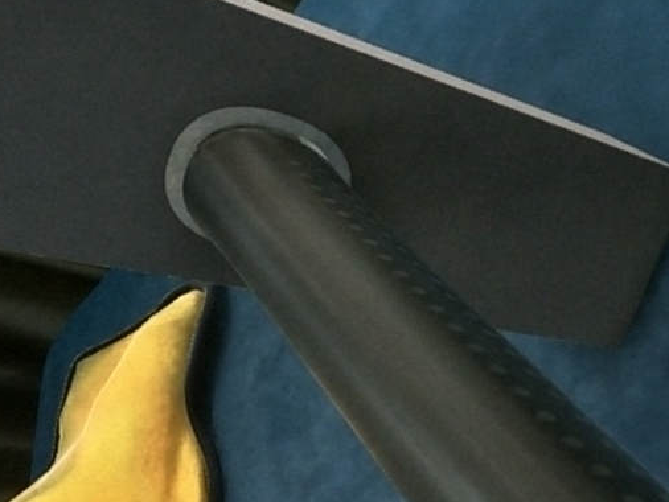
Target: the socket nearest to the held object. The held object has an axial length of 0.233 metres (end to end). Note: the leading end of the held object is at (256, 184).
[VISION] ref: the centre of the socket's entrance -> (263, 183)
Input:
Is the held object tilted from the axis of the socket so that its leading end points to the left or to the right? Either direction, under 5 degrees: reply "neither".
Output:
neither
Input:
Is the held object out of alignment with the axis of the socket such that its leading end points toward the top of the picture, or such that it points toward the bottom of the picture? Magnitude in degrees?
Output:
Up, 4 degrees
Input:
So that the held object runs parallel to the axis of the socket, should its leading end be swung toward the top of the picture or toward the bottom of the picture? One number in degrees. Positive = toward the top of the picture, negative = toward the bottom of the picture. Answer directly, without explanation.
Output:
-4
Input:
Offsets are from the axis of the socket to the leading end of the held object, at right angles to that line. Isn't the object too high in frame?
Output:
Yes
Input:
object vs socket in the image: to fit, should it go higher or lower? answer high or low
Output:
low
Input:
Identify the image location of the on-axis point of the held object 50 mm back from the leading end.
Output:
(386, 329)
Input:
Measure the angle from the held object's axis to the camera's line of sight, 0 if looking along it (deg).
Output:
27 degrees
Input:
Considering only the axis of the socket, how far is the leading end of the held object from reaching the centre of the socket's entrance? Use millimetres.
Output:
8.0 mm
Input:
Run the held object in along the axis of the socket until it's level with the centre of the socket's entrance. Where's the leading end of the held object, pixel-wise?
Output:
(243, 169)
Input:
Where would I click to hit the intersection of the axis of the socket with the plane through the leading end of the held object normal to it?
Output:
(277, 198)
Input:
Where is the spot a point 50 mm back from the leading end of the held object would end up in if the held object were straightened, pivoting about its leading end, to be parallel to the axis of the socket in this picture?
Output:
(372, 307)
